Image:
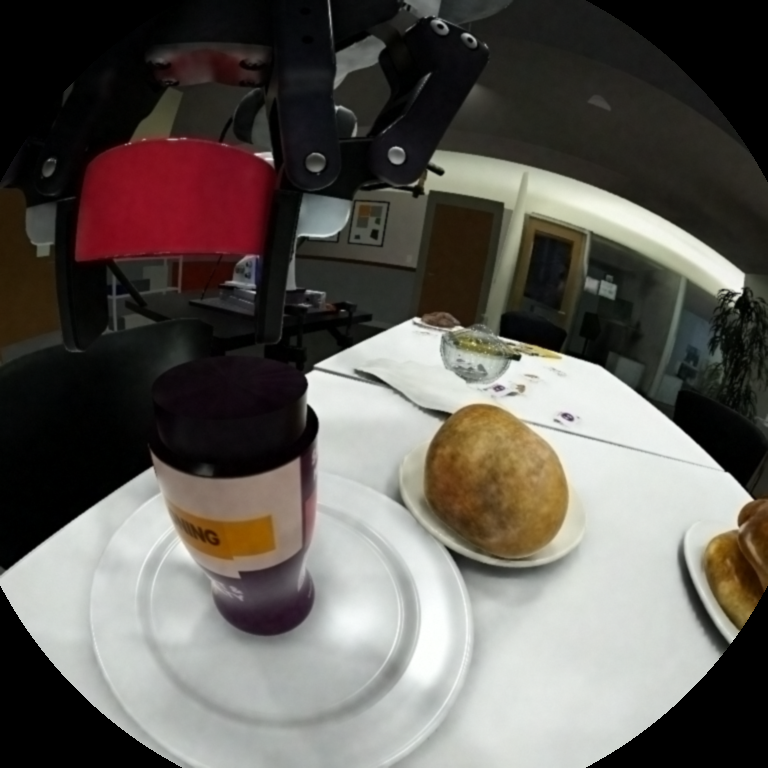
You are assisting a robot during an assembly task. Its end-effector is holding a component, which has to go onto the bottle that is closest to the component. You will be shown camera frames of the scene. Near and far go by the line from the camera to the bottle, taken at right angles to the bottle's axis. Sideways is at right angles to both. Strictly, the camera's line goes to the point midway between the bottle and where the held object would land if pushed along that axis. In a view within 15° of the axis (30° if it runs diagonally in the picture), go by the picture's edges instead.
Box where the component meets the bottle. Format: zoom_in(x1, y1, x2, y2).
zoom_in(0, 180, 360, 540)
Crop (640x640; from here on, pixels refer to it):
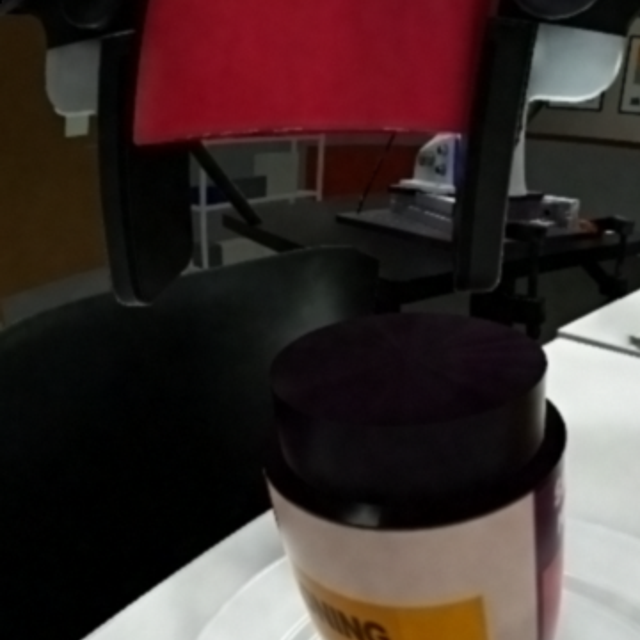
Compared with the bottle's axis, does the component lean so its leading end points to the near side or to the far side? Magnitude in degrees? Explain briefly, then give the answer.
Leading end at (302, 132)
10 mm back along its center line: (309, 62)
If it were straight, that would be at (309, 62)
The difference has a component of 0.1 px to the near side
At about 1.12 px/mm, that's 0.1 / 1.12 = 0.1 mm
Its top leans asin(0.1 / 10) = 1° that way, so its leading end points to the far side
=> Far side, 1 degree
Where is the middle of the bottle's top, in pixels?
(407, 355)
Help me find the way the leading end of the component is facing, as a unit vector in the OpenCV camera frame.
[-0.16, 0.92, 0.36]
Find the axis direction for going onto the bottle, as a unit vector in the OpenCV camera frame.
[-0.15, 0.92, 0.35]
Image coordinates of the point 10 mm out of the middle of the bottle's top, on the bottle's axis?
(406, 288)
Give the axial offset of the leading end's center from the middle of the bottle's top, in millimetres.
31.6 mm
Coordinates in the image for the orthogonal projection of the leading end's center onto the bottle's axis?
(414, 131)
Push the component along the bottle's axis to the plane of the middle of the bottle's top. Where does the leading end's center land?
(305, 347)
